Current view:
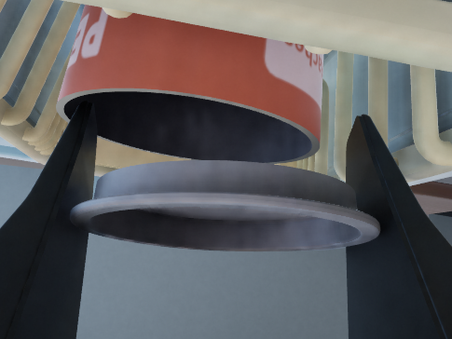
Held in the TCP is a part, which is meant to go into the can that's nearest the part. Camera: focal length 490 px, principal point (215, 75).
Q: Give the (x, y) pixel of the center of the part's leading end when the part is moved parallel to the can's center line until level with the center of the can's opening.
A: (232, 138)
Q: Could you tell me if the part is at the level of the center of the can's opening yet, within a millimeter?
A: No
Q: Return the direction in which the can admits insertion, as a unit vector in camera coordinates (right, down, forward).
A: [0.14, -0.93, 0.35]
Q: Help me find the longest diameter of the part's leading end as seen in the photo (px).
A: 260 px
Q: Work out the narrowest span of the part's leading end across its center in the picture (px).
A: 58 px
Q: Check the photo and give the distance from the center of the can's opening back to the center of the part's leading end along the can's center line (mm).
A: 13.3 mm
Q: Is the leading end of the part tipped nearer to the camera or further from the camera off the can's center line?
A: Further
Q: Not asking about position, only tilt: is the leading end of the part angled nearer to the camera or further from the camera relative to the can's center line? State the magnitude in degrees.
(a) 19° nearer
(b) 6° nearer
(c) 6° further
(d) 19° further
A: c
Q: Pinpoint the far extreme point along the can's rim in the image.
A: (189, 156)
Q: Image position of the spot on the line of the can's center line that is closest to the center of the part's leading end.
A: (179, 188)
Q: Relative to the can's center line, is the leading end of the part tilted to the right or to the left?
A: Left
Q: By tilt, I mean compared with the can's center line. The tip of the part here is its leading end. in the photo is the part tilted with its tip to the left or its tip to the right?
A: left
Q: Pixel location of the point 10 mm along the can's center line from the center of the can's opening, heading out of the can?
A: (181, 174)
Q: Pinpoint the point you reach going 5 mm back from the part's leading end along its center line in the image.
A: (224, 217)
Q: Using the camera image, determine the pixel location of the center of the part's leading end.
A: (224, 195)
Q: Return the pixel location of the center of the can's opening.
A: (188, 132)
